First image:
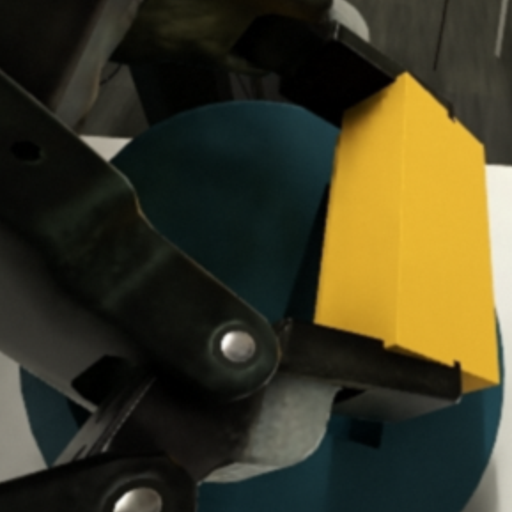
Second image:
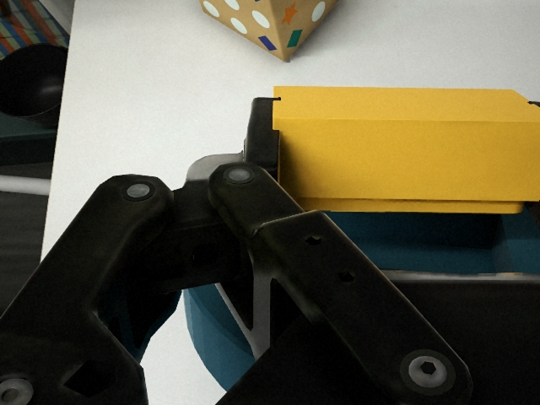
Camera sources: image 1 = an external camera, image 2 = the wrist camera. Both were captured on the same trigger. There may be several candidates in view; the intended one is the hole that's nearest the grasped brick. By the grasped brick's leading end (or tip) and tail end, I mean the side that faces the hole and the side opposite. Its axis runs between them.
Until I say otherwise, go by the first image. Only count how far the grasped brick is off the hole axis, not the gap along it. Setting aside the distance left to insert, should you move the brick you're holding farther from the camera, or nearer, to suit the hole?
Farther
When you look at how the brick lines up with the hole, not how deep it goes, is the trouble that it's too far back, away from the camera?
No
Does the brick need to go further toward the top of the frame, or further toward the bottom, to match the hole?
Further toward the bottom
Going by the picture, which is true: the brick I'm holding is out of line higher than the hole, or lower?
higher
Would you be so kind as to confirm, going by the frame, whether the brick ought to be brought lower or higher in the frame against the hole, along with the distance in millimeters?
Lower, 8.7 mm
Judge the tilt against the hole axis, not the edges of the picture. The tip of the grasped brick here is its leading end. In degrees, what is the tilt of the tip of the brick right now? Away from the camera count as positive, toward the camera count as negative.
-7°
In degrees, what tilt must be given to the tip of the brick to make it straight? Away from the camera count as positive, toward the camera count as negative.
+7°
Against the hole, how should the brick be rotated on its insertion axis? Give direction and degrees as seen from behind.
Clockwise 9°
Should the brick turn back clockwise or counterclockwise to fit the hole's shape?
clockwise
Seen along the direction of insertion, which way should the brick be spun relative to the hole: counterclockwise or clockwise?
It should be spun clockwise.
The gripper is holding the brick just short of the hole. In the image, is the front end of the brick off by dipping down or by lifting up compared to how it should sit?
up
